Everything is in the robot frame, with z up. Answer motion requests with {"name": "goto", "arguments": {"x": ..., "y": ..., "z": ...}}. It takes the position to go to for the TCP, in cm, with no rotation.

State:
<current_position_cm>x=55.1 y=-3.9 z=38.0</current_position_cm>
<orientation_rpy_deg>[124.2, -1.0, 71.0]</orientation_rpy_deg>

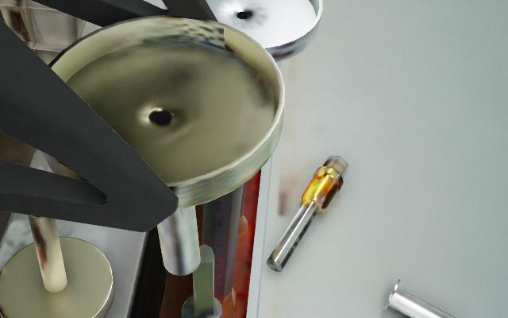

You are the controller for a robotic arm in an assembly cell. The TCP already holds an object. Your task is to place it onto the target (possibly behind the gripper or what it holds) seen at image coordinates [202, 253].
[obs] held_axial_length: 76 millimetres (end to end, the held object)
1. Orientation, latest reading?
[124.2, -1.0, 71.0]

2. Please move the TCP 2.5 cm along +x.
{"name": "goto", "arguments": {"x": 57.6, "y": -3.9, "z": 38.0}}
